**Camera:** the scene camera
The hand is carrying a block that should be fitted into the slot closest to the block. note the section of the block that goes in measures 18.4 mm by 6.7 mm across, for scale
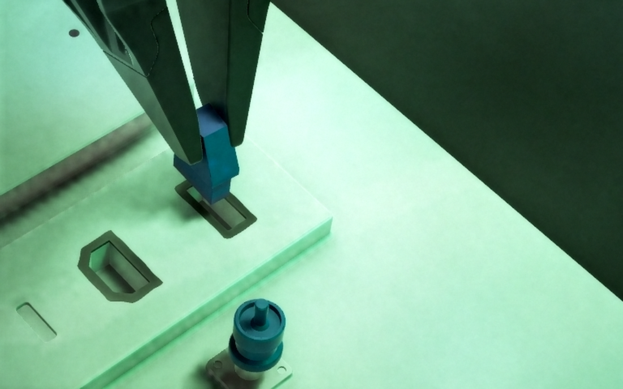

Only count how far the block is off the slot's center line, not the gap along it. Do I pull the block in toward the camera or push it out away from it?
Pull it in toward the camera, 3 mm.
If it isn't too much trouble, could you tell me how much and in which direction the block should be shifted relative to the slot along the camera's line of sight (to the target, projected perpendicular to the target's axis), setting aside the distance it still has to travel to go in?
3 mm toward the camera
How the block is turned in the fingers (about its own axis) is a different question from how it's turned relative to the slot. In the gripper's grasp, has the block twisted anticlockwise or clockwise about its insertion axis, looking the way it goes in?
Anticlockwise
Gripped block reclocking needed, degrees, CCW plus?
-6°
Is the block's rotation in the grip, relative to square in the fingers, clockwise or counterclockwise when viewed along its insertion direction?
Counterclockwise
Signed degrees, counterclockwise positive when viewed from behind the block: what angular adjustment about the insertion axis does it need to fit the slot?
+3
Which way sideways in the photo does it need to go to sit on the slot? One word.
right
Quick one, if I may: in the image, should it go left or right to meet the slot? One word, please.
right
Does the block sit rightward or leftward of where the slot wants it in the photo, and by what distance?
Leftward, 5 mm
